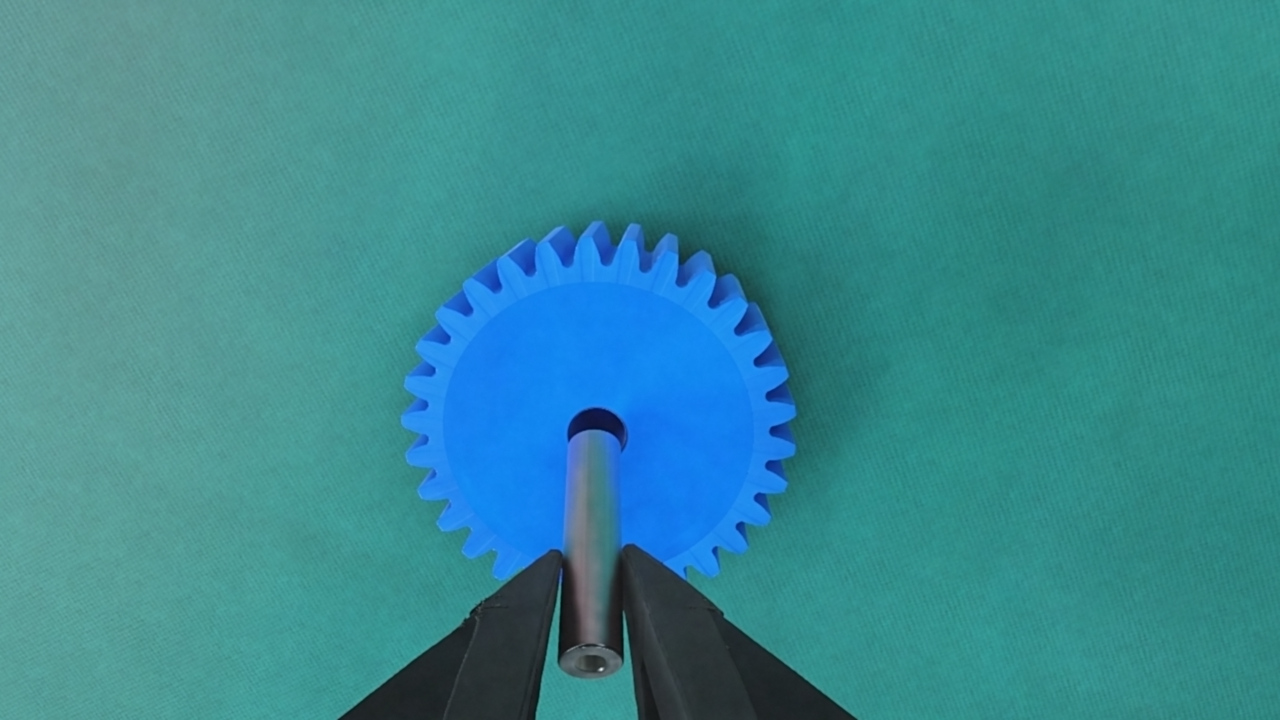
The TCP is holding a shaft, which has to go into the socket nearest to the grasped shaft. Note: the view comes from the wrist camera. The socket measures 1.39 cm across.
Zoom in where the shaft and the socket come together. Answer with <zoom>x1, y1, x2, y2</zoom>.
<zoom>440, 320, 780, 660</zoom>
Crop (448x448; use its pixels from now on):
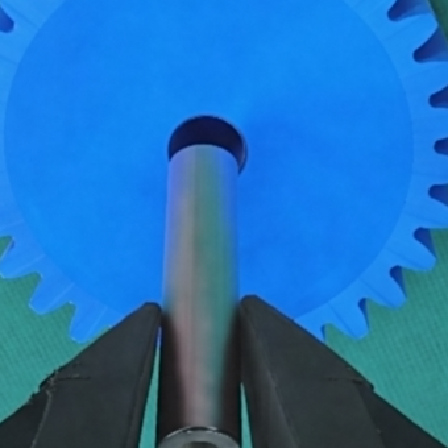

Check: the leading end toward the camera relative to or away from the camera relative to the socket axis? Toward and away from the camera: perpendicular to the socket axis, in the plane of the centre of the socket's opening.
Toward

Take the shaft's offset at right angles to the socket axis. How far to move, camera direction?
2.3 mm away from the camera.

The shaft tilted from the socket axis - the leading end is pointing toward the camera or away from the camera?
Toward

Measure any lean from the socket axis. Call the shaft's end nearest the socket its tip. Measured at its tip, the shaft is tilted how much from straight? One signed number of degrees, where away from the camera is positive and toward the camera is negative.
-23°
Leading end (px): (203, 167)
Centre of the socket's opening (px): (207, 152)
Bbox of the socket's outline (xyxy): [170, 116, 244, 186]
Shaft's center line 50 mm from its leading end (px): (198, 430)
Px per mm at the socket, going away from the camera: 5.0
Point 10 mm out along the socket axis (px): (202, 172)
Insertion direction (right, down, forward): [0.04, -0.28, 0.96]
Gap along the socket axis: 12.9 mm
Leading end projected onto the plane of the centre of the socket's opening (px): (209, 140)
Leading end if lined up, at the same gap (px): (200, 179)
